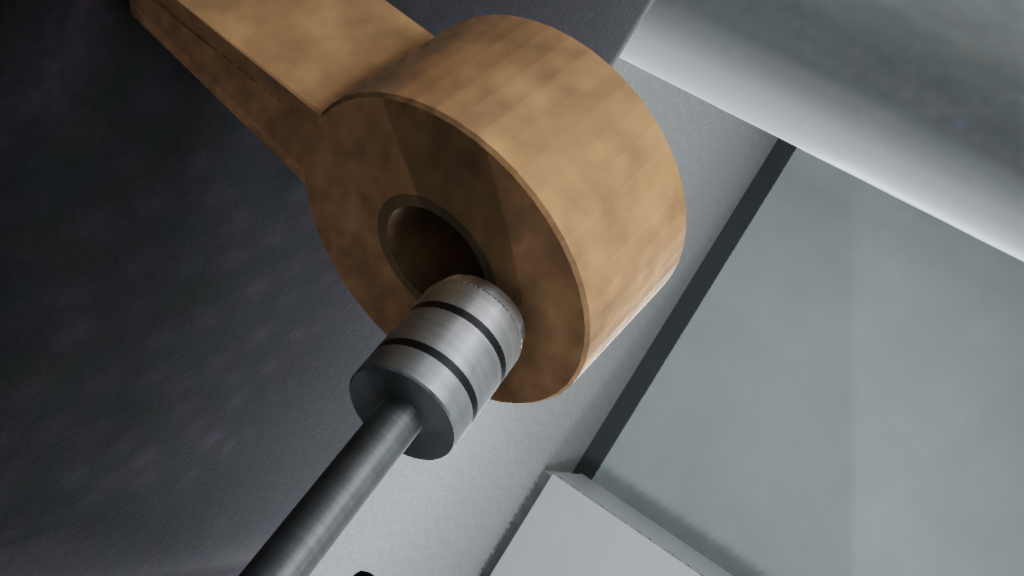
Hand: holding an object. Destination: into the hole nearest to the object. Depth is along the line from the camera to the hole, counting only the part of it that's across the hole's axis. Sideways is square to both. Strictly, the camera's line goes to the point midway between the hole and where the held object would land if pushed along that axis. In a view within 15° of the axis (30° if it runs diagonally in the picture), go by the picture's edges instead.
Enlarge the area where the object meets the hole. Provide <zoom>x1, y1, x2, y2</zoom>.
<zoom>200, 6, 770, 576</zoom>
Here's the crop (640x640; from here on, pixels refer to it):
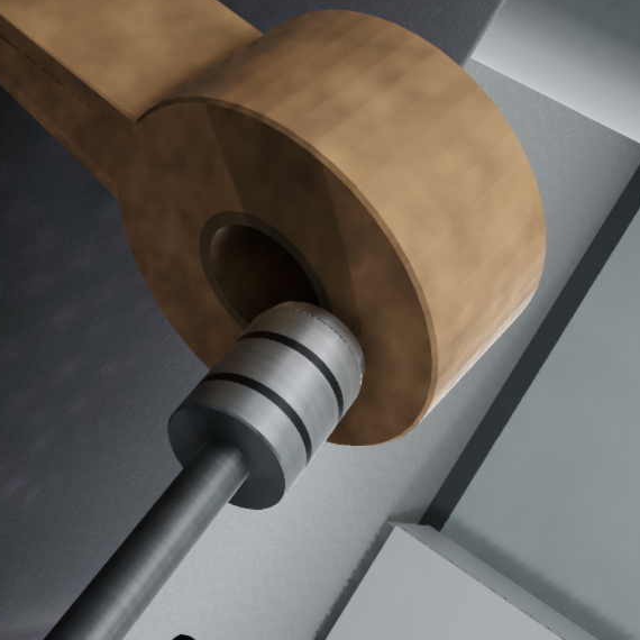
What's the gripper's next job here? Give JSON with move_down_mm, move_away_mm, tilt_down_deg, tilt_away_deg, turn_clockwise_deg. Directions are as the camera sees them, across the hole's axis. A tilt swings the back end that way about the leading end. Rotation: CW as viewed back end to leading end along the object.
{"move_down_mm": -11.3, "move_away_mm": 3.4, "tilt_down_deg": -7, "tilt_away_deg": 8, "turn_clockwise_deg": 0}
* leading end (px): (314, 346)
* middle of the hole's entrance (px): (264, 286)
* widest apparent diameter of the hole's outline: 144 px
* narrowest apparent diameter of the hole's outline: 78 px
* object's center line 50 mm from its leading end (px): (105, 613)
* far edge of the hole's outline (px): (237, 312)
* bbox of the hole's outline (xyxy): [210, 224, 320, 345]
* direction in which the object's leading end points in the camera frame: [0.45, -0.58, 0.68]
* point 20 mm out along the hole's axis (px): (169, 366)
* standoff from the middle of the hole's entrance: 2.6 mm
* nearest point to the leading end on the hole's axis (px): (252, 296)
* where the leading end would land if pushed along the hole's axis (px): (325, 336)
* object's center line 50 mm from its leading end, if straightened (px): (51, 590)
